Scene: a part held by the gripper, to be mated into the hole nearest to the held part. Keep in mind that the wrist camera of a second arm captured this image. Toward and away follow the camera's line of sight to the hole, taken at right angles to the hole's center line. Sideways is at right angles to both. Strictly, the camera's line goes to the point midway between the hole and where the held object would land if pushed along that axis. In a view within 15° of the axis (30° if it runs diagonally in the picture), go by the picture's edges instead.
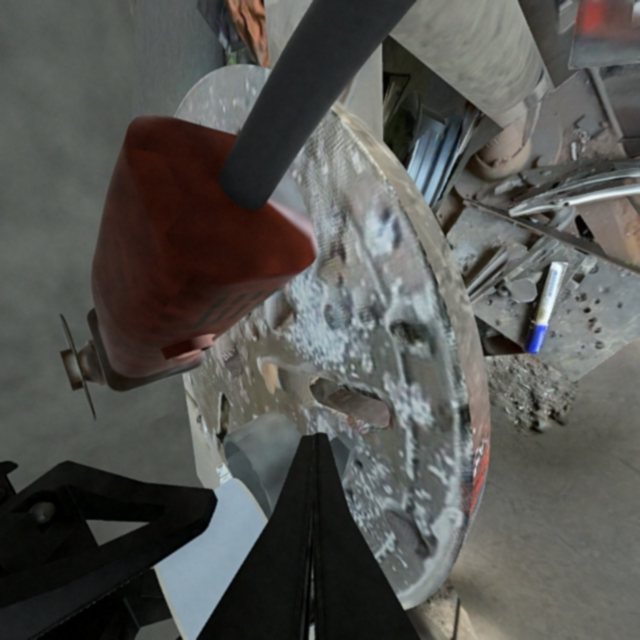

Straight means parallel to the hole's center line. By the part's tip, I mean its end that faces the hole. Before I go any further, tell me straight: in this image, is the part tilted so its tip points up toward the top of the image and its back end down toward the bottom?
Yes
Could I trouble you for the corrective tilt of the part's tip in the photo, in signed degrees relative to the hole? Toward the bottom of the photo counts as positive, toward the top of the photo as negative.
+3°
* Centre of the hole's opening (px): (245, 480)
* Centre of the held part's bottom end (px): (255, 515)
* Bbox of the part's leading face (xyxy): [233, 475, 282, 558]
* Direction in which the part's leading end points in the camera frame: [0.70, -0.32, 0.64]
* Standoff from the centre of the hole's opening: 1.6 mm
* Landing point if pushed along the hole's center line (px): (259, 512)
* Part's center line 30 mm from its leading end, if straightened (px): (174, 583)
